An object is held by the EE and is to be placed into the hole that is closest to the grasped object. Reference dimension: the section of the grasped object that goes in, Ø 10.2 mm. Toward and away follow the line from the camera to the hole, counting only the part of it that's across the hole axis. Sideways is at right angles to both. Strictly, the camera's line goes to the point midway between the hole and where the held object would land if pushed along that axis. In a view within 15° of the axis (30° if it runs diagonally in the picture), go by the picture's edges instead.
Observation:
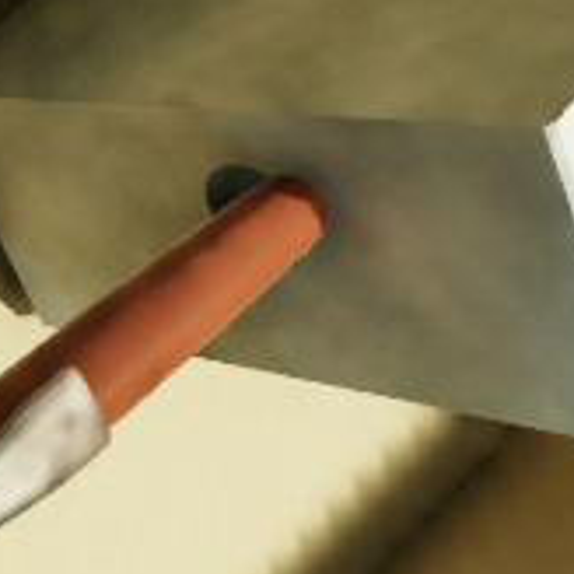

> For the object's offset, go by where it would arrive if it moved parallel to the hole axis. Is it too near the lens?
Yes

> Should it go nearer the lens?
No

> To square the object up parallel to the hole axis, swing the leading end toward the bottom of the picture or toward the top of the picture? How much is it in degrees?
up, 4°

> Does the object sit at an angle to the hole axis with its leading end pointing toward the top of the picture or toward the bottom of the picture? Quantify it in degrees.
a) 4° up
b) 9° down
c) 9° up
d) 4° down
d
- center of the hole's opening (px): (257, 215)
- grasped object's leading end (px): (298, 203)
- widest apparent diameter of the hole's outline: 127 px
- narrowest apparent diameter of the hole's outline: 73 px
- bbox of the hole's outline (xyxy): [205, 165, 312, 264]
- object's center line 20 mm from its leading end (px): (162, 314)
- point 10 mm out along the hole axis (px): (196, 274)
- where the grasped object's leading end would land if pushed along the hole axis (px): (303, 199)
